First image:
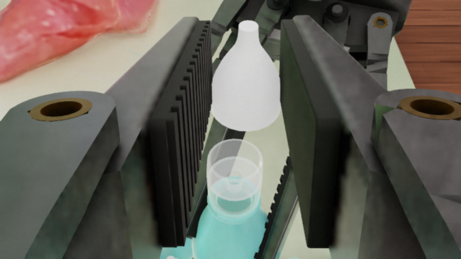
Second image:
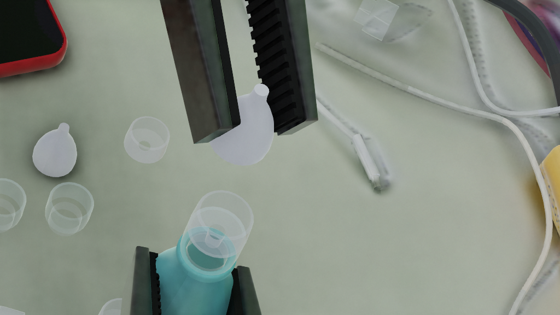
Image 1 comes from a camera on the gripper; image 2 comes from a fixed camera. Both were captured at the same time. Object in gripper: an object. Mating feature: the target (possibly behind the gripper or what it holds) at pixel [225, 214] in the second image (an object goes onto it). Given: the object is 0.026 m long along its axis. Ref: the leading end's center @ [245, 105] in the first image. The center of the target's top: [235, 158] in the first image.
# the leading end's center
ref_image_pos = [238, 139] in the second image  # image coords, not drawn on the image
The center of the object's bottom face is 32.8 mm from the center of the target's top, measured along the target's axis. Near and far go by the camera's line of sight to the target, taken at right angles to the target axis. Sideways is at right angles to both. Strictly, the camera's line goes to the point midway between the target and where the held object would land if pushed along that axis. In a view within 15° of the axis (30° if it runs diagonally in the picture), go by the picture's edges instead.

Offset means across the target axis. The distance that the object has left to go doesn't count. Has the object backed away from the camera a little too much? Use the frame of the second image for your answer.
Yes
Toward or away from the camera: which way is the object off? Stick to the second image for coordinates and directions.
Away from the camera
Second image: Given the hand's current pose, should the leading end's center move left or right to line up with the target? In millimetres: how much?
right, 6.9 mm
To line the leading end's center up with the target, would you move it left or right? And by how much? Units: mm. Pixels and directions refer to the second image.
right, 6.9 mm
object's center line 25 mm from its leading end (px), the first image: [248, 29]
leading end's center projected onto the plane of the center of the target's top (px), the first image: [243, 176]
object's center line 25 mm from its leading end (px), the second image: [260, 92]
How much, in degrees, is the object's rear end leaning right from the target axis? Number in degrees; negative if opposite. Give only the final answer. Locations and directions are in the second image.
-0.6
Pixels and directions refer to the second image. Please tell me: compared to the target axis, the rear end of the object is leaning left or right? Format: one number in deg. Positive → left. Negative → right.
0.6
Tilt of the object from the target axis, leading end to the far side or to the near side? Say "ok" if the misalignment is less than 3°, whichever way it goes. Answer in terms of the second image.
ok
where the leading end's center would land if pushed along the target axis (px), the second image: [210, 196]
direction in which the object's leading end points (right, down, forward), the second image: [-0.28, 0.56, 0.78]
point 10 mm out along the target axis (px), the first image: [235, 139]
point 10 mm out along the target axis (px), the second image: [234, 197]
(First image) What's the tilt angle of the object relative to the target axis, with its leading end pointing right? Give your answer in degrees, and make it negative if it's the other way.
-0.4
